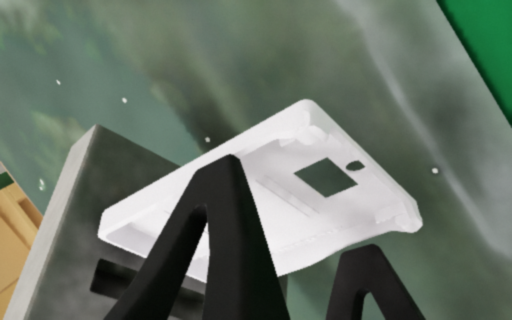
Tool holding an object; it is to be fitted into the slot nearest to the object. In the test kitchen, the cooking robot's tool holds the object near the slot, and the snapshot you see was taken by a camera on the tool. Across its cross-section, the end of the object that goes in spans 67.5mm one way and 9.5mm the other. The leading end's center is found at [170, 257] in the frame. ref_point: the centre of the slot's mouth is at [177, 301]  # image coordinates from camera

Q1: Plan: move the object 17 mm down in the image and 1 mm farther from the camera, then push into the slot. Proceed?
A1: No. Swing the object's back end 10.8° closer to the camera, pivoting on its leading end. Roll it 2.0° clockwise, as seen from its back end. Then make that move, and slide it straight in.
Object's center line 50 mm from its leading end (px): [274, 213]
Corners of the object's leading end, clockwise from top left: [100, 213], [228, 271], [228, 292], [95, 238]
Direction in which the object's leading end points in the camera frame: [-0.77, 0.40, 0.50]
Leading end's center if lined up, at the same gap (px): [185, 299]
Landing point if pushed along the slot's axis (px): [163, 260]
